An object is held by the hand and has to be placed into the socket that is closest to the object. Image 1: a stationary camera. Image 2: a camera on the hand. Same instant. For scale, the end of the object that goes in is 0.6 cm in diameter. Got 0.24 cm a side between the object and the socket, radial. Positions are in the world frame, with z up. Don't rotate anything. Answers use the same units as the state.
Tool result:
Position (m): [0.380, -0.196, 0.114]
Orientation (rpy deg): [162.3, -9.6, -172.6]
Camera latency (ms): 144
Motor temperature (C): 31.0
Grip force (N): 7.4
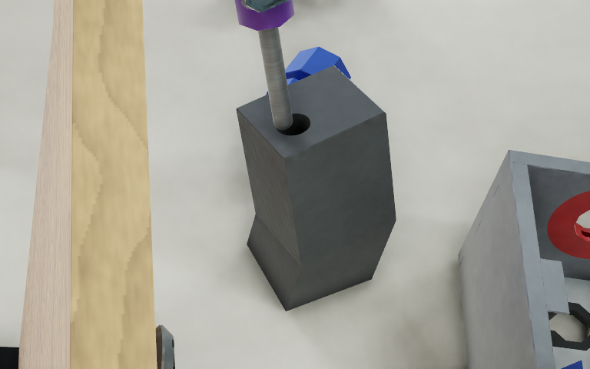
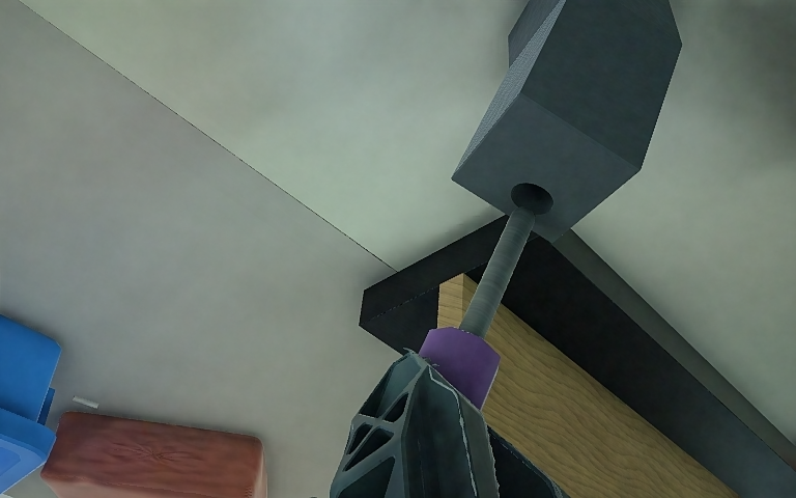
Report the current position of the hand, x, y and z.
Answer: [0.380, -0.196, 0.114]

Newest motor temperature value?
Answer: 31.0 C
